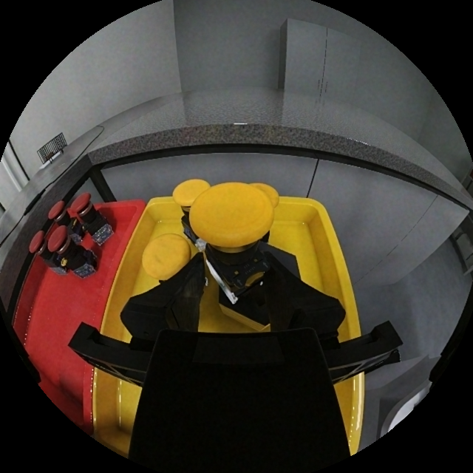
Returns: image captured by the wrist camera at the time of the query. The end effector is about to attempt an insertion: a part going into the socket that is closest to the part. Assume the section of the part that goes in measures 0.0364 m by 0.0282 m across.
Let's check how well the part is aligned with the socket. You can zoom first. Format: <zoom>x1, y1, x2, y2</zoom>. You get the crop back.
<zoom>130, 150, 310, 330</zoom>
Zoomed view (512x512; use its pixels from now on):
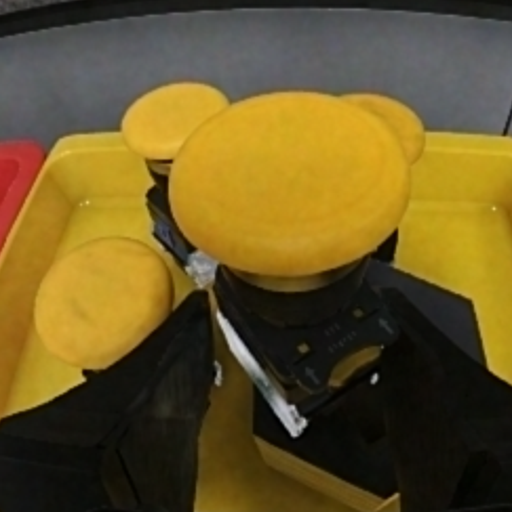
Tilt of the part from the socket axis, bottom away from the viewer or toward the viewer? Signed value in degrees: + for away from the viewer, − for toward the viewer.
0
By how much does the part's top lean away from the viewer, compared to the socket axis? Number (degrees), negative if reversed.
0
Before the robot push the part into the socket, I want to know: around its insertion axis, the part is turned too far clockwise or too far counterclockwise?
Too far counterclockwise
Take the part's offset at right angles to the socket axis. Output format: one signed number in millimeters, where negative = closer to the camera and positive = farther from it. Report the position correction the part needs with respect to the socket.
4.5
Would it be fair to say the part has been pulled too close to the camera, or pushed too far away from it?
pulled
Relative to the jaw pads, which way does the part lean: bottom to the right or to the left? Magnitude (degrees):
3 deg right
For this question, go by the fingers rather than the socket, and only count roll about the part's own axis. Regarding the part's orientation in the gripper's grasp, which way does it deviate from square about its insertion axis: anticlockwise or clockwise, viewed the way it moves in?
Anticlockwise
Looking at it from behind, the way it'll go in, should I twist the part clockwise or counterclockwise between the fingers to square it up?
clockwise
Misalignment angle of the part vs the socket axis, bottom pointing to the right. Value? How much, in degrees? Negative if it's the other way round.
+1
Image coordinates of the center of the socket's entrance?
(373, 363)
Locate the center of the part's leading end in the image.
(303, 364)
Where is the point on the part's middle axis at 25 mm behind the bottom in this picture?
(300, 319)
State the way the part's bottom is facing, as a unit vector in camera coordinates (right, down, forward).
[0.03, 0.62, 0.79]
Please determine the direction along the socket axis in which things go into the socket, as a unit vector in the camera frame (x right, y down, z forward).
[0.02, 0.61, 0.79]
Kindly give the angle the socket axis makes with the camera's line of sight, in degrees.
25
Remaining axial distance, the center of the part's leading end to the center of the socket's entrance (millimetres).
4.0 mm
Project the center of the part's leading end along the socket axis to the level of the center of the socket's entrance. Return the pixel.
(304, 369)
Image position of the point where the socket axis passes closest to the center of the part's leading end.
(375, 357)
